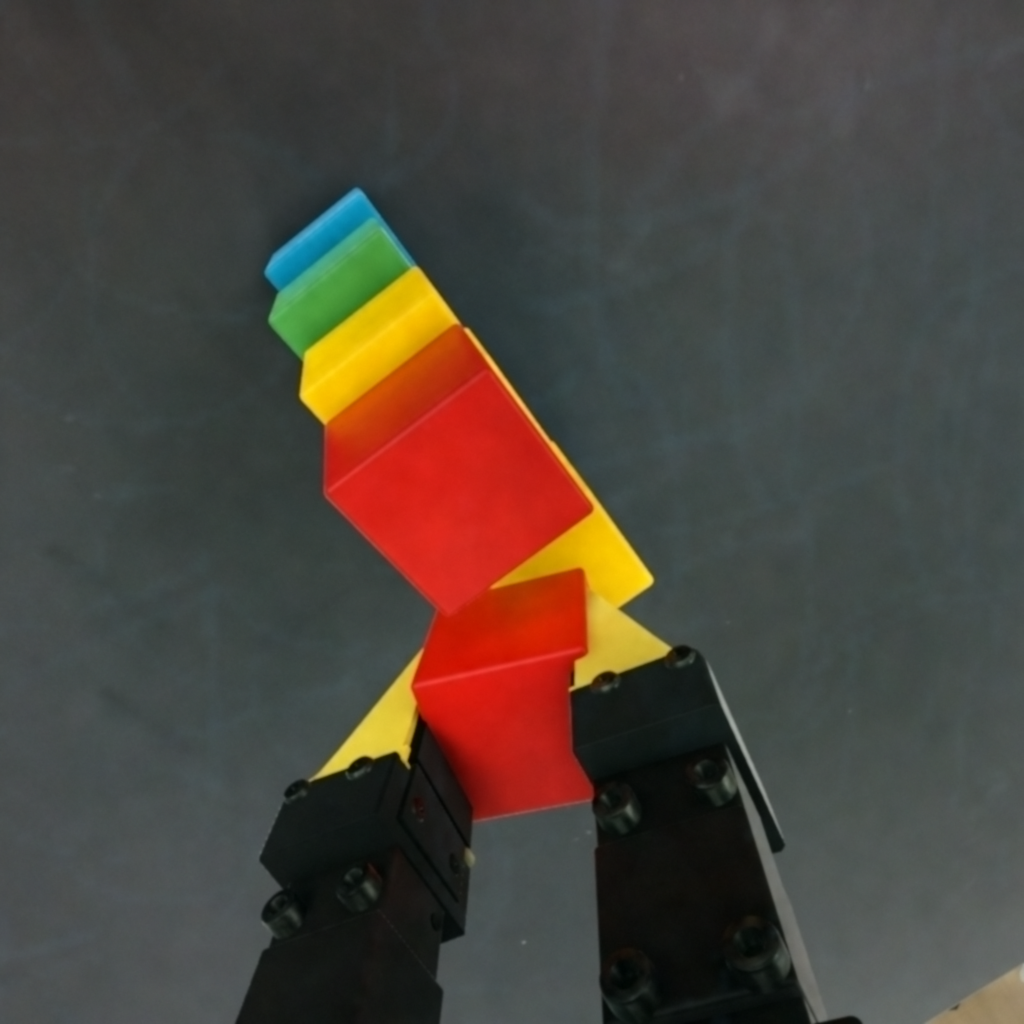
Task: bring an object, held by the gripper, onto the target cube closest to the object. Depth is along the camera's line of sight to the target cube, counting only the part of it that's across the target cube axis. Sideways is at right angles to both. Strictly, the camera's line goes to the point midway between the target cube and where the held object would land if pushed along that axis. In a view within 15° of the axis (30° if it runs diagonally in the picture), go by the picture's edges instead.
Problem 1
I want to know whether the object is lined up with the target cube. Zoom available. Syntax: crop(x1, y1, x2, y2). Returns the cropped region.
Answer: crop(310, 380, 810, 880)
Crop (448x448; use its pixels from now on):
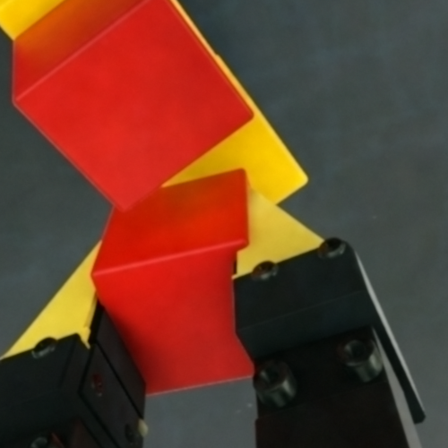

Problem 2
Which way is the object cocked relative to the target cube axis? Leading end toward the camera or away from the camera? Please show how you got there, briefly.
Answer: Leading end at (198, 238)
20 mm back along its center line: (193, 291)
If it were straight, that would be at (222, 298)
The difference has a component of 15.1 px toward the camera
At about 3.7 px/mm, that's 15.1 / 3.7 = 4.1 mm
Its back end leans asin(4.1 / 20) = 12° that way, so its leading end points away from the camera
Final answer: away

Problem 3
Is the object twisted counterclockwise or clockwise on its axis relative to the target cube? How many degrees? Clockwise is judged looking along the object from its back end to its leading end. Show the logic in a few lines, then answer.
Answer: Across its leading end, its midline runs from (136, 252) to (262, 223)
Matched to the target cube, that would run from (145, 267) to (254, 206)
So it's rolled about 17° clockwise
Final answer: clockwise, 17°

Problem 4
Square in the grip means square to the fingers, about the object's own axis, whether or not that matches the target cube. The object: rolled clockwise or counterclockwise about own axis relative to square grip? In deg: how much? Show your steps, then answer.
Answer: Across its leading end, its midline runs from (136, 252) to (262, 223)
Square in the fingers, that would run from (140, 259) to (259, 215)
So it's rolled about 8° clockwise
Final answer: clockwise, 8°

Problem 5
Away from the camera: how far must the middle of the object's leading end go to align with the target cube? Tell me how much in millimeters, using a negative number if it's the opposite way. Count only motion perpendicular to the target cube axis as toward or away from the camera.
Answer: -3.1

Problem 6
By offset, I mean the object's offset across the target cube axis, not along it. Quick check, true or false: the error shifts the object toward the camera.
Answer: False

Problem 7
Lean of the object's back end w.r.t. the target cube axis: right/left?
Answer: left

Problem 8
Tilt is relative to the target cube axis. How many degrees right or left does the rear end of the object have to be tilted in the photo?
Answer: 14° right.
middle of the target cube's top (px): (230, 179)
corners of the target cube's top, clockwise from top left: (143, 175), (250, 98), (311, 182), (212, 251)
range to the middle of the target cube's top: 15.6 cm
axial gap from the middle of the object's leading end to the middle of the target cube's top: 10.9 mm
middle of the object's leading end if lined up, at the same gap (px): (244, 204)
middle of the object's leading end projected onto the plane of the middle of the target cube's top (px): (187, 210)
